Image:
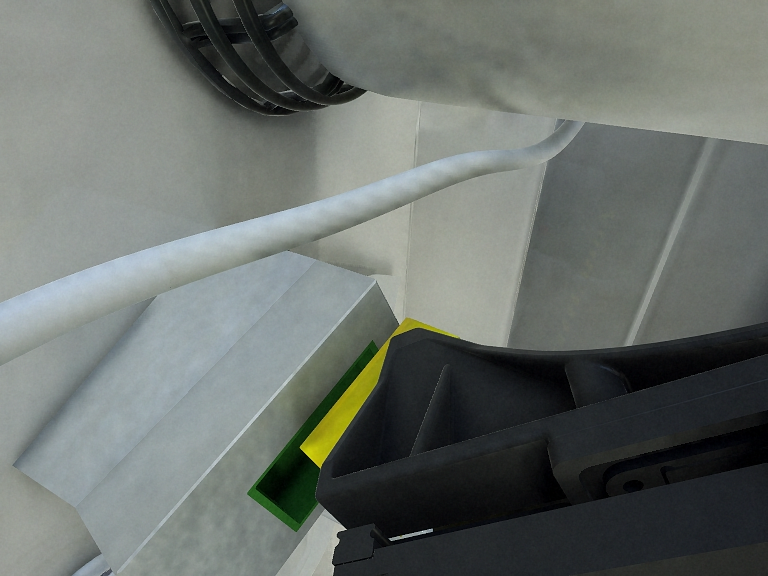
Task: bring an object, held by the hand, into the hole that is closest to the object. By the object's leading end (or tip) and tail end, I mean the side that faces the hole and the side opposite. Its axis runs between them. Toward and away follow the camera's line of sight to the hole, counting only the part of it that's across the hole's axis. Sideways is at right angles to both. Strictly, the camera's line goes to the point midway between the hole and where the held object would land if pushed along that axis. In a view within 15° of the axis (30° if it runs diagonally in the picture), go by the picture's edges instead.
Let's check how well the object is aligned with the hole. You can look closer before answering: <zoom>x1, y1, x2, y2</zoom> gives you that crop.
<zoom>190, 126, 640, 576</zoom>
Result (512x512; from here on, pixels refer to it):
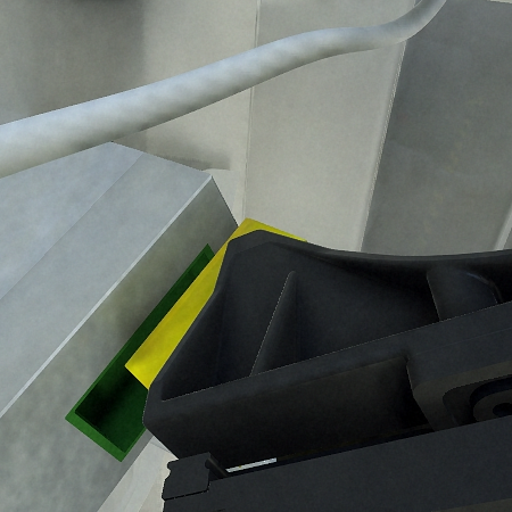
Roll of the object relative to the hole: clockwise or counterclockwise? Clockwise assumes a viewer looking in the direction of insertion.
Counterclockwise
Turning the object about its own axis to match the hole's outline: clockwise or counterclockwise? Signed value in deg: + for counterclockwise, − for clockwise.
-2
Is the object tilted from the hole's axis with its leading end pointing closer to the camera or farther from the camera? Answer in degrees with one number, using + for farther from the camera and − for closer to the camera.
15
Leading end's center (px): (213,315)
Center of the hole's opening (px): (165,351)
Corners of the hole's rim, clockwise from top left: (204,252), (236,304), (124,453), (72,411)
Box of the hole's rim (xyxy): [72, 252, 236, 453]
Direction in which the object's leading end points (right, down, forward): [-0.56, -0.11, 0.82]
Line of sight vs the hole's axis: 52°
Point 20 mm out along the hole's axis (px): (206,379)
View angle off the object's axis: 39°
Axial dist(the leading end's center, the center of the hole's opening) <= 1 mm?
No
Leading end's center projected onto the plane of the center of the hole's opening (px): (188,301)
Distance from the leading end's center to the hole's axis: 19 mm
